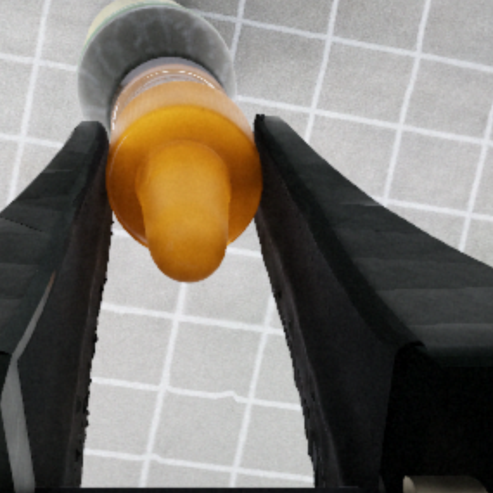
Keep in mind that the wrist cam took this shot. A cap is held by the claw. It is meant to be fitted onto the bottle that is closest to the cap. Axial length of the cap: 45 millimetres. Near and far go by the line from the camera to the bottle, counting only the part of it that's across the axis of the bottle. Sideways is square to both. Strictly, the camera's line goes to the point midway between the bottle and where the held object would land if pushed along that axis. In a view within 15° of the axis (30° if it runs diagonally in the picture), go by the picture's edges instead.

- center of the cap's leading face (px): (182, 150)
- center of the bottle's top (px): (174, 129)
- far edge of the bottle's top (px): (193, 176)
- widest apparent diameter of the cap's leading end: 144 px
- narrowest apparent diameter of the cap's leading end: 140 px
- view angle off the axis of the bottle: 18 degrees
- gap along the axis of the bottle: 17 mm
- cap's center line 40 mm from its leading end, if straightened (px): (217, 240)
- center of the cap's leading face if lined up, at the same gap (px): (184, 152)
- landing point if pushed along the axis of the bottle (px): (172, 127)

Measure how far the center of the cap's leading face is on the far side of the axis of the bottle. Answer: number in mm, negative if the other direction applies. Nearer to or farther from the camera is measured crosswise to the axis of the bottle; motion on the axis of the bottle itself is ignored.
0

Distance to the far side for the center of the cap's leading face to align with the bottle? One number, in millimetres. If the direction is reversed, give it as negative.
0

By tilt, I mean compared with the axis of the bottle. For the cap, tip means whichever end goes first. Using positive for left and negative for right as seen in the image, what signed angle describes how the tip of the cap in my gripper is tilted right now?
-6°
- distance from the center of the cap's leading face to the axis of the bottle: 1 mm
